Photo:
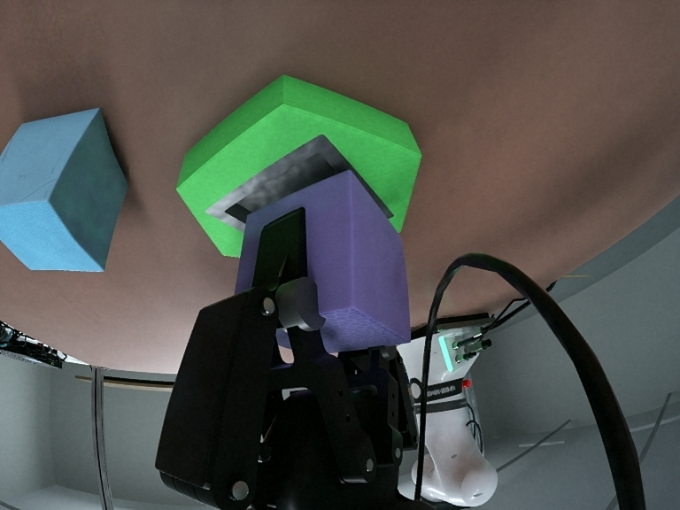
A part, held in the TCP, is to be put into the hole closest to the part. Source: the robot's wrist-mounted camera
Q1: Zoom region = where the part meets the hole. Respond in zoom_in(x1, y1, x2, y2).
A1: zoom_in(170, 120, 500, 450)
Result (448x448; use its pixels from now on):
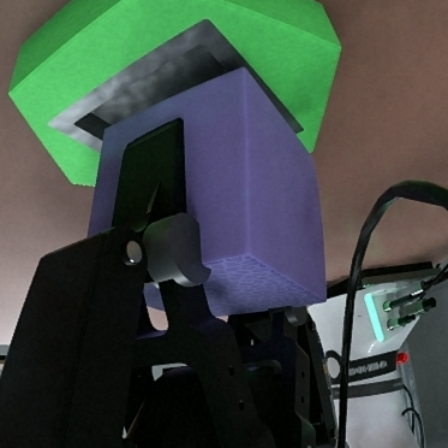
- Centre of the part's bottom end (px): (214, 143)
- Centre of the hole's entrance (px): (181, 125)
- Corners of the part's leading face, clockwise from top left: (103, 127), (244, 64), (314, 159), (195, 194)
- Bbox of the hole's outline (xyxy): [72, 43, 282, 178]
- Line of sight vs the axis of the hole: 53°
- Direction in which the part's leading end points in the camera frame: [0.00, -0.87, 0.50]
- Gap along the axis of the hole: 13.3 mm
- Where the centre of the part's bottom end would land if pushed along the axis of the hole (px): (210, 116)

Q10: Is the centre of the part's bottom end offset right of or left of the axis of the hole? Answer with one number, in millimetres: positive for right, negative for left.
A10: 12.0

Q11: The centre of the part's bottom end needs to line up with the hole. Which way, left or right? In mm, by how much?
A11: 12.0 mm left

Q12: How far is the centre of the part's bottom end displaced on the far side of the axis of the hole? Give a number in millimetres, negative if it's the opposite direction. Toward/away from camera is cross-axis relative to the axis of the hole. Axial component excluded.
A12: -3.7

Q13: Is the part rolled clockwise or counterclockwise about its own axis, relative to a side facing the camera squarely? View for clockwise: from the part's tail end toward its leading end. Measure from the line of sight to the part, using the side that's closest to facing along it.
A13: Counterclockwise

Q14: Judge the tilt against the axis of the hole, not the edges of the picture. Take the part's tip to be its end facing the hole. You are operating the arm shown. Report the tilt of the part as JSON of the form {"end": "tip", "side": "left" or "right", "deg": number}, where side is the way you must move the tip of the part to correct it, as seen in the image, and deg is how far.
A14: {"end": "tip", "side": "left", "deg": 8}

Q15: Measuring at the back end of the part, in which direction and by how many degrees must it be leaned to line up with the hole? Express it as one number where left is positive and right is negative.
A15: -8°

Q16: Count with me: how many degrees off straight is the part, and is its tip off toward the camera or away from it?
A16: 2 degrees, away from the camera.

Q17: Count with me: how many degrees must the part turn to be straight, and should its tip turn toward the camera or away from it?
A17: 2 degrees, toward the camera.
